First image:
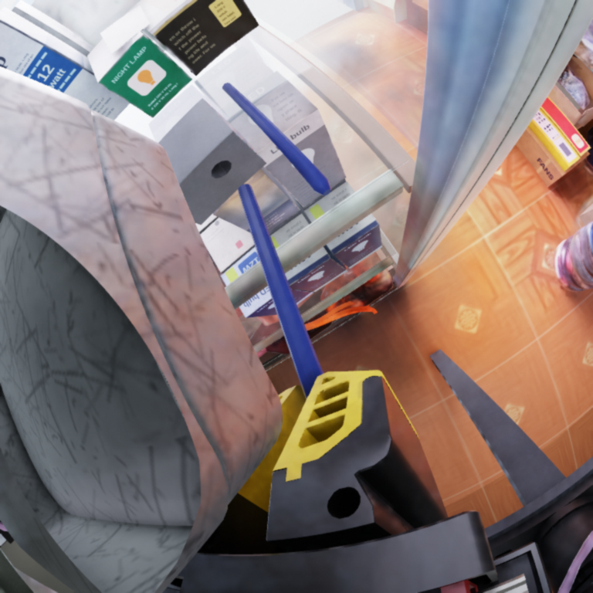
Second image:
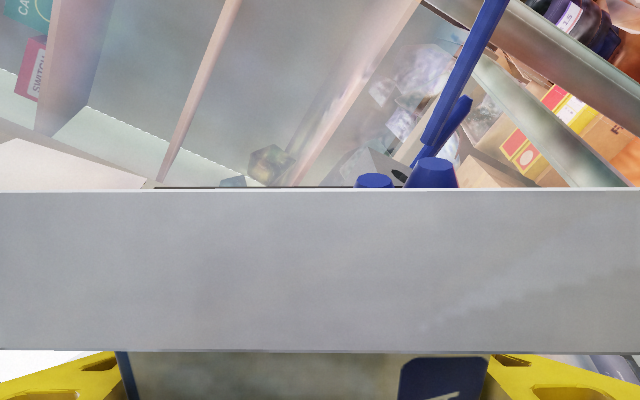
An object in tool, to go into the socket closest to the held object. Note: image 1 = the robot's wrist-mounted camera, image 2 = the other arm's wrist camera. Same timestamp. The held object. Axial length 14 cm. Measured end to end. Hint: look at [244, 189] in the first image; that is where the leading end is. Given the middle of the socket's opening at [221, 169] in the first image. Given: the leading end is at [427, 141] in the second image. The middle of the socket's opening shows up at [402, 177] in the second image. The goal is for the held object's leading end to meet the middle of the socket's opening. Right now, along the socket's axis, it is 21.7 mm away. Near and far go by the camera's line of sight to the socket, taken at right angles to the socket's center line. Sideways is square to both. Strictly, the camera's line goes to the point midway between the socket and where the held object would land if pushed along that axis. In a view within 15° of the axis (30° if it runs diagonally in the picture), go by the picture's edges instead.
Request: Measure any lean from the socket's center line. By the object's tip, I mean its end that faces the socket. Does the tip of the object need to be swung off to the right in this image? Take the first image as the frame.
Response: No.
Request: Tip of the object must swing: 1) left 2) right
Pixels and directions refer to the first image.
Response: 1
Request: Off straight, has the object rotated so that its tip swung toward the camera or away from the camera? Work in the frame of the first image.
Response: Away from the camera
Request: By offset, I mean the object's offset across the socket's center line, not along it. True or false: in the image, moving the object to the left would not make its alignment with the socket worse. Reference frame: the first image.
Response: True
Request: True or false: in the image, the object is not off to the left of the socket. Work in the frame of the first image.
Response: True
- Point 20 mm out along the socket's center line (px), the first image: [237, 190]
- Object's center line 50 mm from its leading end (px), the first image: [269, 259]
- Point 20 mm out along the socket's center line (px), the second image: [424, 146]
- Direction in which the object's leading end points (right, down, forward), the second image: [-0.25, 0.73, 0.64]
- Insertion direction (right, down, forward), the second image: [-0.48, 0.76, 0.43]
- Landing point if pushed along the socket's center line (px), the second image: [403, 175]
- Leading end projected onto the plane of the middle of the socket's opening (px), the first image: [227, 166]
